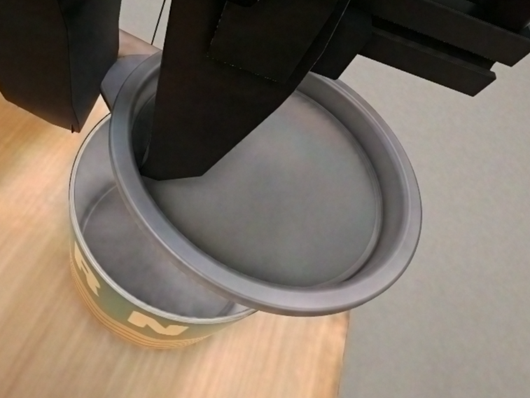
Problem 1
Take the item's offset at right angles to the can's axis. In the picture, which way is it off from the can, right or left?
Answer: right
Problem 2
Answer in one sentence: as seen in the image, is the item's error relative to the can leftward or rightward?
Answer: Its error is rightward.
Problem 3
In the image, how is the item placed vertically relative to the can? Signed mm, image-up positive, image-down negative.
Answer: -3 mm
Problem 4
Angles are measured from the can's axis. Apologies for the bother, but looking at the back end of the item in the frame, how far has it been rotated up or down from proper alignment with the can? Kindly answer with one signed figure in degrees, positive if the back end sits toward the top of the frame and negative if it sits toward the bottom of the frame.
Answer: +6°
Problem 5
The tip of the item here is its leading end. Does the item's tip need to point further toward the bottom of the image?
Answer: No
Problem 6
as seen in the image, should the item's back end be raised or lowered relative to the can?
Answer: it should be lowered.
